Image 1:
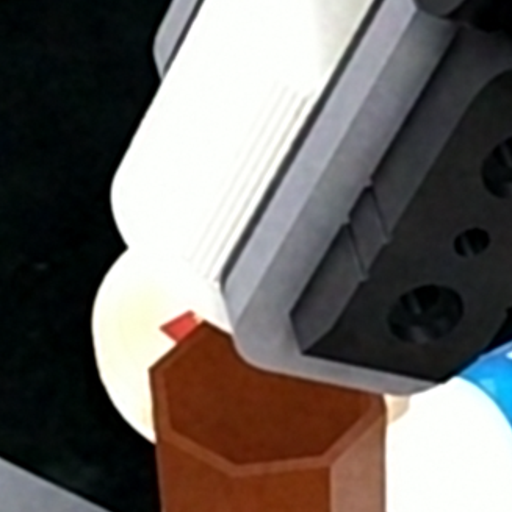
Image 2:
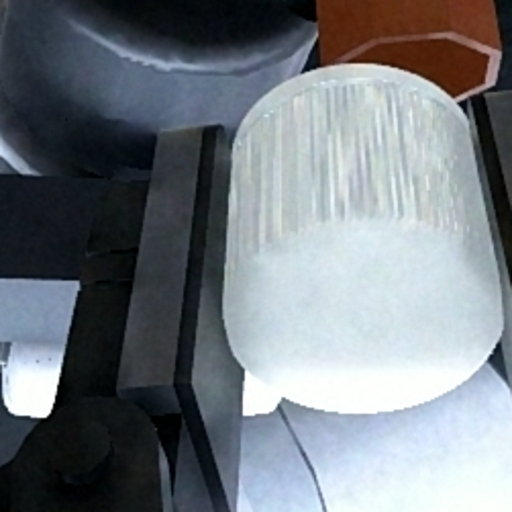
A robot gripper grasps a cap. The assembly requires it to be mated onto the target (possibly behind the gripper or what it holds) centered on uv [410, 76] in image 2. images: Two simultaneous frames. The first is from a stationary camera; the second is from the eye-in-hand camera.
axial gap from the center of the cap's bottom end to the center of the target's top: 10.7 mm
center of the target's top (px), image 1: (266, 388)
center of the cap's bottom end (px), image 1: (255, 248)
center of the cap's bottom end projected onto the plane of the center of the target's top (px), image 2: (347, 80)
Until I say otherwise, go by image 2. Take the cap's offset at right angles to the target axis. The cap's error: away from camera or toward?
Toward the camera.
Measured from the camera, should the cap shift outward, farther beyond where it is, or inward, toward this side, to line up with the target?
Outward
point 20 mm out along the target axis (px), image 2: (428, 233)
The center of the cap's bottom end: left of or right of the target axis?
left
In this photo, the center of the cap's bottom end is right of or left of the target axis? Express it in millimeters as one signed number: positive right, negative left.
-7.8
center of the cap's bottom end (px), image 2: (354, 161)
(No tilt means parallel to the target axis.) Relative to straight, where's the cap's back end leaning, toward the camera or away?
It's leaning toward the camera.
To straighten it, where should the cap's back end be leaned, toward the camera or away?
It should be leaned away from the camera.
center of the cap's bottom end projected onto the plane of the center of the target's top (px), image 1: (259, 332)
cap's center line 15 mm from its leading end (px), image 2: (360, 253)
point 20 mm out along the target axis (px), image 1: (258, 226)
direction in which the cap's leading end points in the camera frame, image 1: [-0.45, 0.65, 0.61]
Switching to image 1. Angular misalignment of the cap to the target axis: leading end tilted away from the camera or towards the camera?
towards
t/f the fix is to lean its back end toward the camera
true
